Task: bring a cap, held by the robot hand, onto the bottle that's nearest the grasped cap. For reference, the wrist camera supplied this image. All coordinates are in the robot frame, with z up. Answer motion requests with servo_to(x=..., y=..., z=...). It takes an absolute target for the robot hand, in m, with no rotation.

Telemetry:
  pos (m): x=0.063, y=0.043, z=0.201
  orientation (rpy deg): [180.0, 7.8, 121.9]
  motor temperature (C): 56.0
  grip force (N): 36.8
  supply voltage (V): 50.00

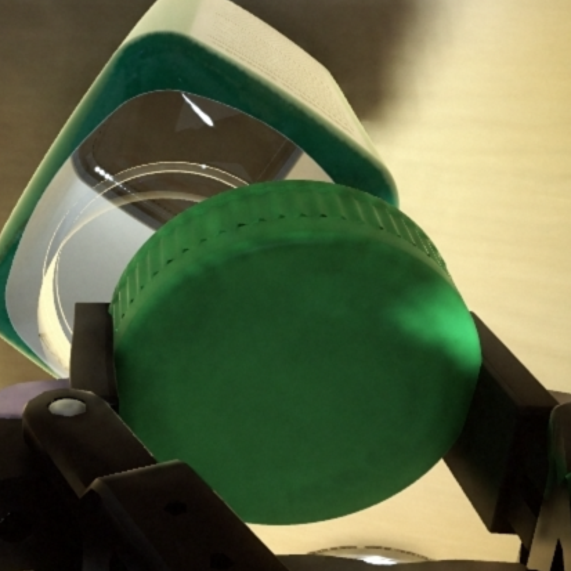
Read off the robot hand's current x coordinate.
0.063
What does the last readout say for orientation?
[180.0, 7.8, 121.9]
